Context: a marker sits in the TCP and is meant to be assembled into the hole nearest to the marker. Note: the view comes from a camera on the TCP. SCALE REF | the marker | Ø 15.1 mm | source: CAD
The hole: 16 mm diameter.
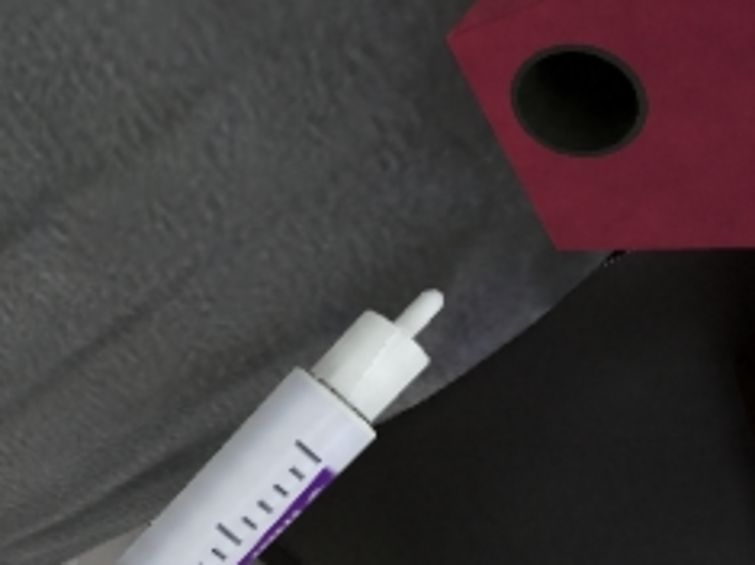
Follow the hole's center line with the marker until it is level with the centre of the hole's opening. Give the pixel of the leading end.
[592, 113]

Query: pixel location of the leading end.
[439, 292]

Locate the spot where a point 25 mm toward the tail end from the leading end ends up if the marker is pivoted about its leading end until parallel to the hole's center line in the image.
[320, 431]

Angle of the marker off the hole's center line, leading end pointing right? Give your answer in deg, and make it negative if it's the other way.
3

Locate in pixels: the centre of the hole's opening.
[574, 104]

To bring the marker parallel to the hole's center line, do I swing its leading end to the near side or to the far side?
far side

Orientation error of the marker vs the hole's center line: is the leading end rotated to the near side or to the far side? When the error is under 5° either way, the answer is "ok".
near side

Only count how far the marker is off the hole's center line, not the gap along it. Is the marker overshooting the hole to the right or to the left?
right

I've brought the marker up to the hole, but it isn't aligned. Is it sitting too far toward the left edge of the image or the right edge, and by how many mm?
The right edge, 3 mm

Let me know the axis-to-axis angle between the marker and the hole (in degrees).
13
